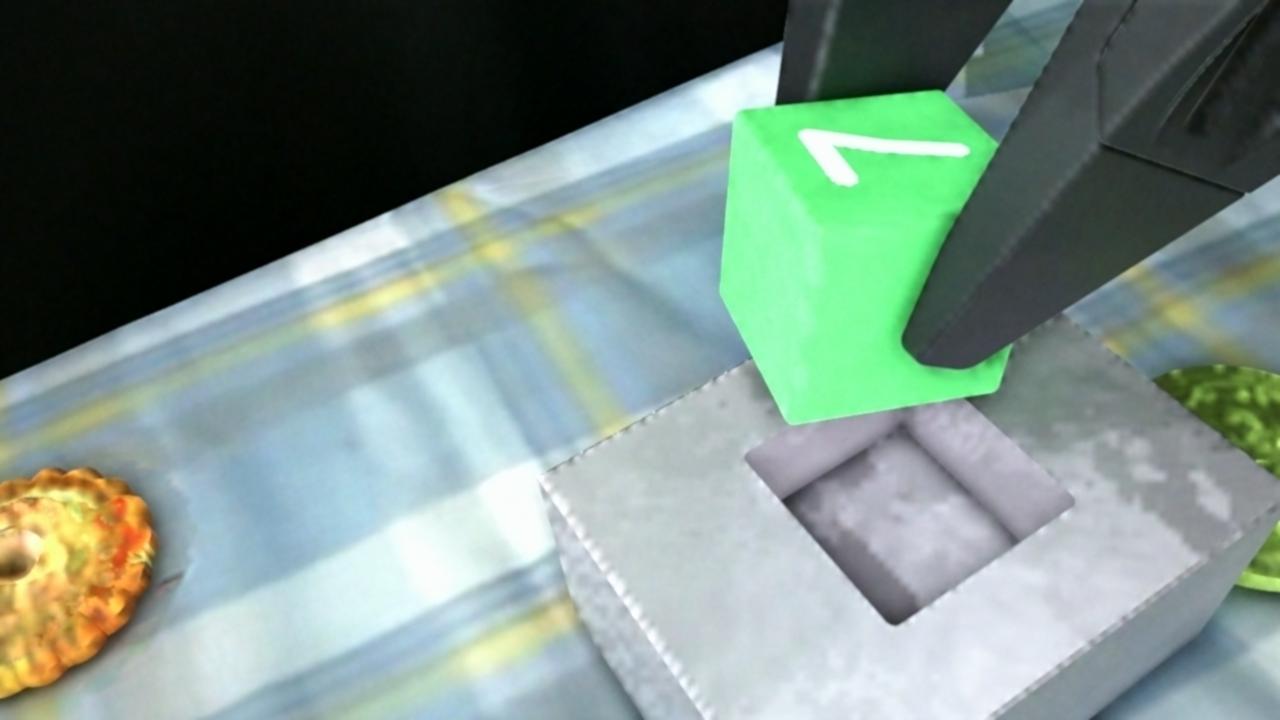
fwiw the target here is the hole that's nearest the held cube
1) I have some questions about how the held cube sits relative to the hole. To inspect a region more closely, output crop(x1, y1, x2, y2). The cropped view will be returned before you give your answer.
crop(580, 20, 1280, 720)
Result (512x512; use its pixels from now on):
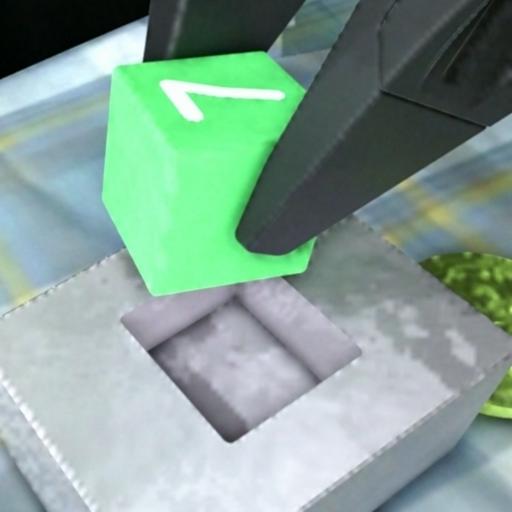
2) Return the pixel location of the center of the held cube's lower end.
x=198, y=235
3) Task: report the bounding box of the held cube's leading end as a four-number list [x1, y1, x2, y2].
[100, 182, 307, 299]
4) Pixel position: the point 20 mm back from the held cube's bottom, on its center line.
x=214, y=146
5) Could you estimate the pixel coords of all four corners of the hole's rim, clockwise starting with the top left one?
x=117, y=318, x=244, y=244, x=365, y=352, x=228, y=445
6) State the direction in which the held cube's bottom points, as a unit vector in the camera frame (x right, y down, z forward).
[-0.02, 0.77, 0.64]
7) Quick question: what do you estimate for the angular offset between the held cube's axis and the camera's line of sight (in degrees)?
53
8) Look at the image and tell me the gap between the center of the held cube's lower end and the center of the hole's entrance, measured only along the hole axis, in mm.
8.2
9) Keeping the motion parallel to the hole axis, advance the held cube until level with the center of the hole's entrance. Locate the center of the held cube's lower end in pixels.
x=195, y=262
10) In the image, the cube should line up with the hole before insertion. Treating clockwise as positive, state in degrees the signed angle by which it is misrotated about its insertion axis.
+18°
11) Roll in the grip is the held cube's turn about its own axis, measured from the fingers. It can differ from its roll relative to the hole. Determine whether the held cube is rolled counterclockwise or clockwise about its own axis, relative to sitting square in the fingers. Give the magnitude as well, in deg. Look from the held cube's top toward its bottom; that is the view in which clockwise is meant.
10 degrees clockwise
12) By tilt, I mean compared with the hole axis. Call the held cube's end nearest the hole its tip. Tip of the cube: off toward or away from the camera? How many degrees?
Toward, 11°
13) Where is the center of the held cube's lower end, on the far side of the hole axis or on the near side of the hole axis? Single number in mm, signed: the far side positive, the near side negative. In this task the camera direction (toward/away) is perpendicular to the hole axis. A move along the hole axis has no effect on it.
15.9
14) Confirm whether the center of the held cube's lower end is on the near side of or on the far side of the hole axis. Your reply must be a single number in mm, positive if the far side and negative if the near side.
15.9
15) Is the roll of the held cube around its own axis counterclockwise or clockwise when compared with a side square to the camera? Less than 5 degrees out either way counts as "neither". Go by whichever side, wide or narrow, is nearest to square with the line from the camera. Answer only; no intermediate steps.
Counterclockwise
